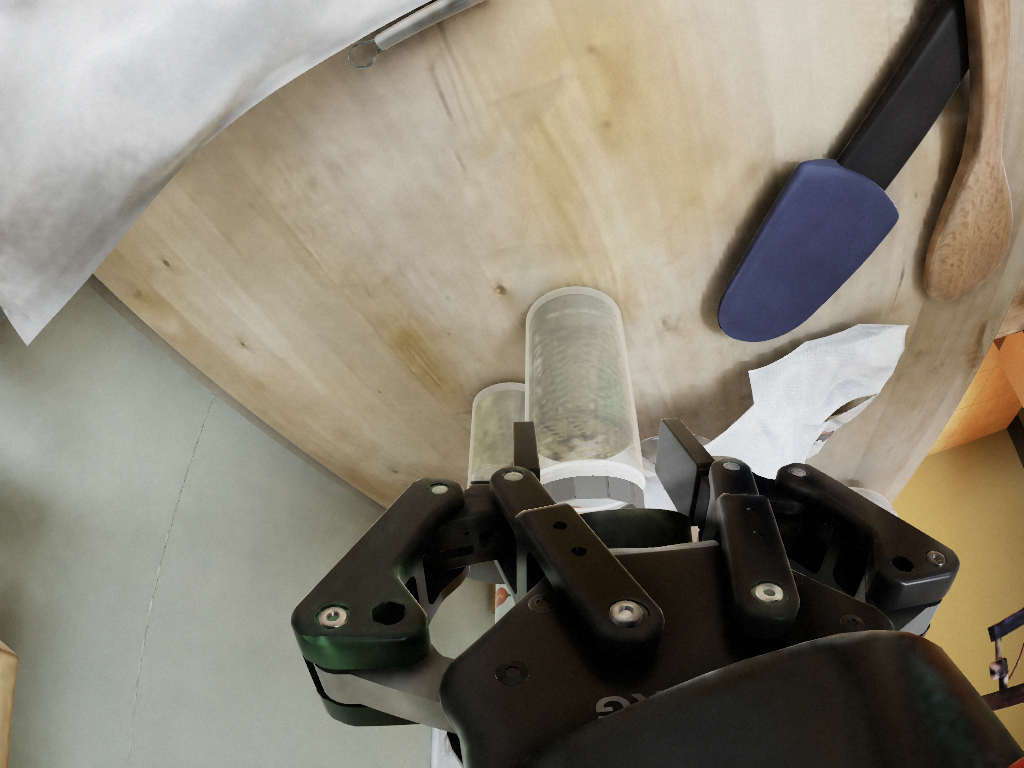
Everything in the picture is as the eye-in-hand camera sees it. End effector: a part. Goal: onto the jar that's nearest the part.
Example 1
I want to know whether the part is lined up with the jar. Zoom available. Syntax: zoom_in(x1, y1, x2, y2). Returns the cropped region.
zoom_in(420, 340, 770, 690)
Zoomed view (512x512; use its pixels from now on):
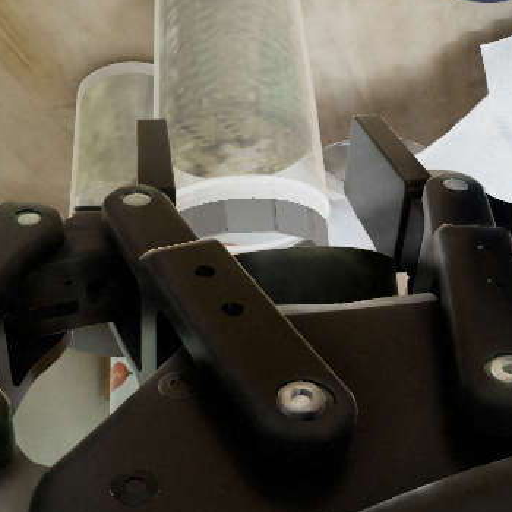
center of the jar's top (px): (242, 264)
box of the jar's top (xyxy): [157, 230, 327, 291]
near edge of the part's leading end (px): (277, 247)
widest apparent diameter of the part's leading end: 239 px
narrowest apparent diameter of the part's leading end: 58 px
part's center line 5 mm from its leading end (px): (278, 304)
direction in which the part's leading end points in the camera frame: [-0.01, -0.85, 0.53]
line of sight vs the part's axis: 76.1°

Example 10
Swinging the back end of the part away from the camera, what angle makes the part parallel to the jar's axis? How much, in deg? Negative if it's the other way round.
-5.2

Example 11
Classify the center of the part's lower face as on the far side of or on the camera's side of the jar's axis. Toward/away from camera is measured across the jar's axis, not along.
camera's side
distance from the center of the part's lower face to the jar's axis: 29 mm
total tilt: 5.2°
